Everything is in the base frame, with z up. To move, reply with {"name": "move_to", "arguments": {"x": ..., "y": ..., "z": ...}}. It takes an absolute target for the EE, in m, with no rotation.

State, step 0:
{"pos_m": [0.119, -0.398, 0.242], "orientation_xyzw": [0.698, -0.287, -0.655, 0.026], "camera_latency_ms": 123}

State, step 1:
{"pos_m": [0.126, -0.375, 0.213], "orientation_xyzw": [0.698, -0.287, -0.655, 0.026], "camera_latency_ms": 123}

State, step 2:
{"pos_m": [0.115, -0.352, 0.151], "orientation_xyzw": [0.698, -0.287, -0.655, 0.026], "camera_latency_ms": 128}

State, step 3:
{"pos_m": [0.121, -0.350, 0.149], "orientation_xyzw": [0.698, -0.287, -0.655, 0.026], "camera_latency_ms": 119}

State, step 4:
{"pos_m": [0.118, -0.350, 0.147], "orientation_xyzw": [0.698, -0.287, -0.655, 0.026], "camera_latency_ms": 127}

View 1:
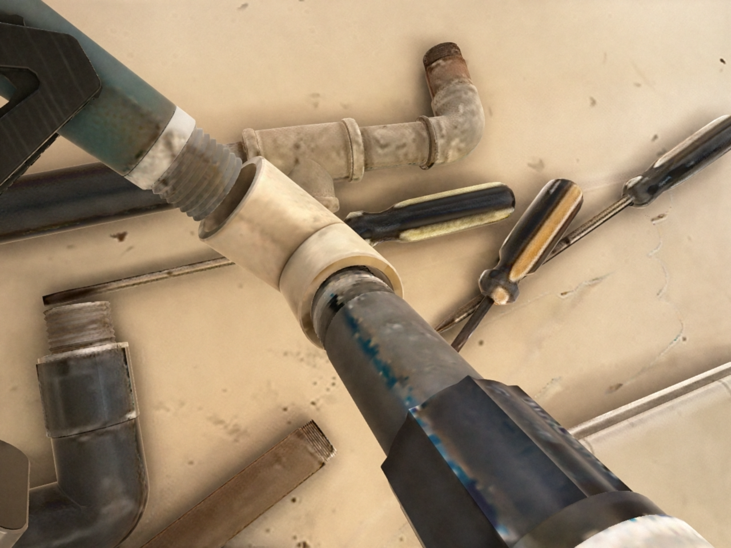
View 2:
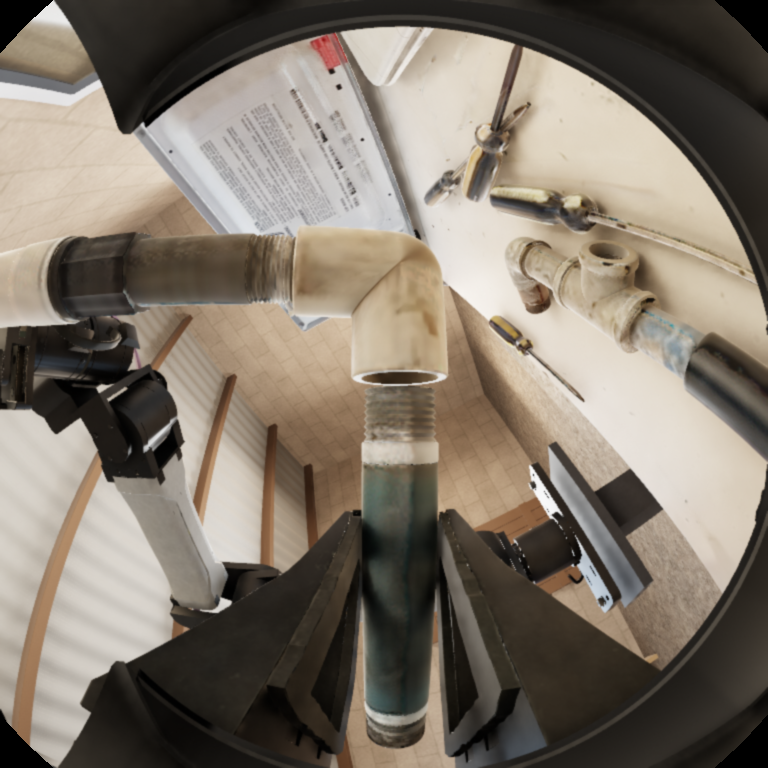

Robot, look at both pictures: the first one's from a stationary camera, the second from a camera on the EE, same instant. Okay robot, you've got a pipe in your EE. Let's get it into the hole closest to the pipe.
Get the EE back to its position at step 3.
{"name": "move_to", "arguments": {"x": 0.121, "y": -0.350, "z": 0.149}}
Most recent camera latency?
127 ms
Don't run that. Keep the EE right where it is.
{"name": "move_to", "arguments": {"x": 0.118, "y": -0.350, "z": 0.147}}
